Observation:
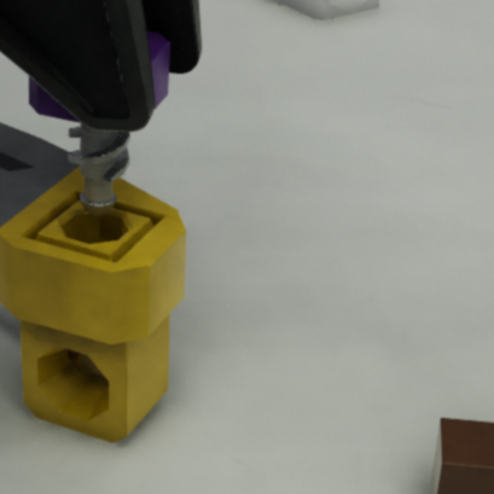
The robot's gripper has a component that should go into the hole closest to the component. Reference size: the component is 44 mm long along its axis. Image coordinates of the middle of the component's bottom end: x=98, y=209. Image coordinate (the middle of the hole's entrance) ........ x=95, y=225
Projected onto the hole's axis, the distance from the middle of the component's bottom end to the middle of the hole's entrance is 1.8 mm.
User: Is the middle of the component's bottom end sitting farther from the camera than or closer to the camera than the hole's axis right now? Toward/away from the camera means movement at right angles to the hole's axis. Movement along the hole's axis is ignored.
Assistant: farther
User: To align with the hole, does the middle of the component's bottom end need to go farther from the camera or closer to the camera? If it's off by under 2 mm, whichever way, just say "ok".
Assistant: closer
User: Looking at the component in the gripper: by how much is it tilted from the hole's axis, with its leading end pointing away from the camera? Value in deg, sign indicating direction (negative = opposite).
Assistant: +1
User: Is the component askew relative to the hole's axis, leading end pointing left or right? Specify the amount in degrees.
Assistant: 1 degree left
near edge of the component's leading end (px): x=98, y=217
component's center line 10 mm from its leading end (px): x=98, y=164
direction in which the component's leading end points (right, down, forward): [-0.12, 0.85, 0.51]
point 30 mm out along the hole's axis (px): x=93, y=80
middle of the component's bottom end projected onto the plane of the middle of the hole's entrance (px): x=98, y=218
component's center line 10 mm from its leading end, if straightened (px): x=97, y=163
